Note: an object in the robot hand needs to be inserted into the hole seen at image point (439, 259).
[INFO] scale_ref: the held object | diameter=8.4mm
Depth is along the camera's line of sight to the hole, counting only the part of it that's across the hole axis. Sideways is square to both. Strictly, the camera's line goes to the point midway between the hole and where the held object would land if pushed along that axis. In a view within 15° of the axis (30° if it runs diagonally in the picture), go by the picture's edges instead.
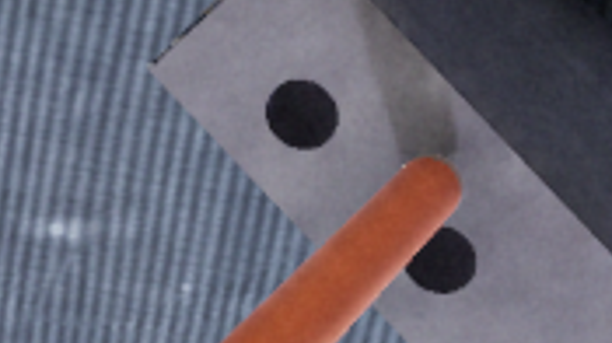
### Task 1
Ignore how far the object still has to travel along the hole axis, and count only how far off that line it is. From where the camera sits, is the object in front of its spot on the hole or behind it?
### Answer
in front
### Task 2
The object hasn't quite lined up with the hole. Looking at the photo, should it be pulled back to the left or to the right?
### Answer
It should be pulled back to the right.
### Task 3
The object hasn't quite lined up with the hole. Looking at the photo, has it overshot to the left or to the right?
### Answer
It has overshot to the left.
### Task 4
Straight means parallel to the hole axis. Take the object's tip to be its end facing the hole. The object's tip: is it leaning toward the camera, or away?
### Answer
away
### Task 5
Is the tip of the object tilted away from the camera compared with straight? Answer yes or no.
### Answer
yes
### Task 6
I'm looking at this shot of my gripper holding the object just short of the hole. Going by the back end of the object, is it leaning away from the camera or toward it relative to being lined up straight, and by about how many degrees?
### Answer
Toward the camera, 2°
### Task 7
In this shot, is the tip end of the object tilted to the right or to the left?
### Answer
It's tilted to the right.
